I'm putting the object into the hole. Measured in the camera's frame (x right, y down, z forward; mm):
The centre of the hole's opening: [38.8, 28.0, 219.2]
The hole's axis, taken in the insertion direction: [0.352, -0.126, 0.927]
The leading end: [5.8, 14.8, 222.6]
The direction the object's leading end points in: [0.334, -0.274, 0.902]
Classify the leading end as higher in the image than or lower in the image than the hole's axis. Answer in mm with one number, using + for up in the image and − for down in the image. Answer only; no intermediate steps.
12.6

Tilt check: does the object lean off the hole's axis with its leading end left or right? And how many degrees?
Left, 1°

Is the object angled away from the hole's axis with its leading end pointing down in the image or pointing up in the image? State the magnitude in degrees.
Up, 9°

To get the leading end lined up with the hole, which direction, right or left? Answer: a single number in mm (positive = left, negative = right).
-32.7
